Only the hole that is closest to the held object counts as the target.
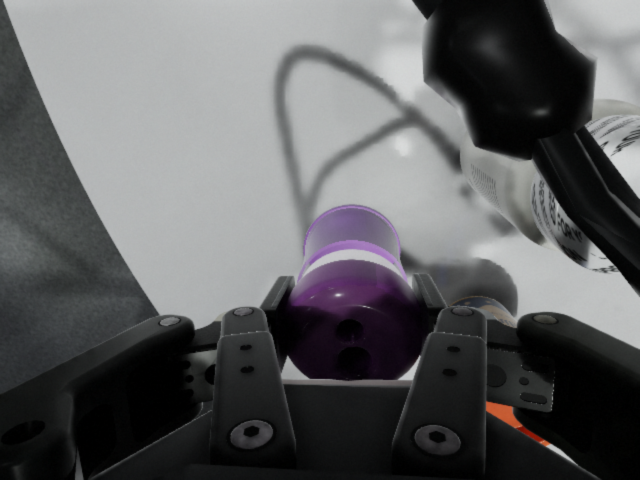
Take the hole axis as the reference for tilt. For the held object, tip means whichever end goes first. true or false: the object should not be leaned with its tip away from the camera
false
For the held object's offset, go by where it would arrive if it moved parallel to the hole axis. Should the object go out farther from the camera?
Yes
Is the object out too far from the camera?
No
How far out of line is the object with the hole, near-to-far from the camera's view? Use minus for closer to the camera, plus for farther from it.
-2.5 mm
